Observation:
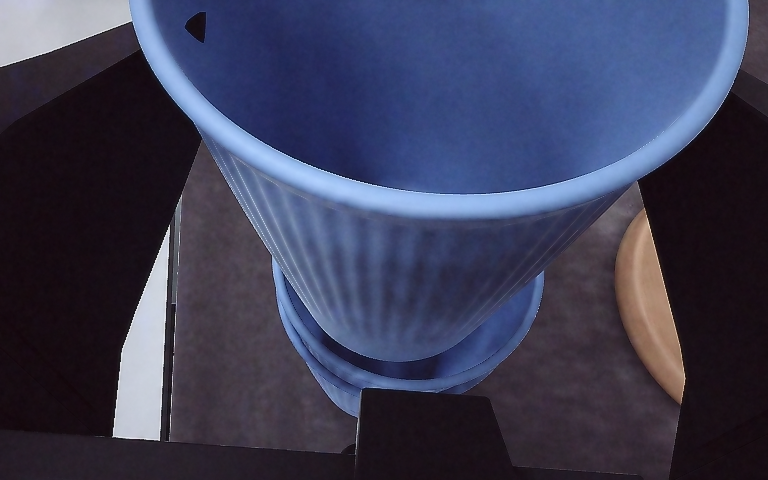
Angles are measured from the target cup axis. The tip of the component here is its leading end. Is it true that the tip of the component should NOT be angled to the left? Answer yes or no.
no

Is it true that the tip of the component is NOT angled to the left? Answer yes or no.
yes

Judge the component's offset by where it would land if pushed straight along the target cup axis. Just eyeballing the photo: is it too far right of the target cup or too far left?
It's too far left.

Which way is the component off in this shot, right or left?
It's off to the left.

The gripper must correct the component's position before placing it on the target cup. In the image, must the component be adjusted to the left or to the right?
To the right

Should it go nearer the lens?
No
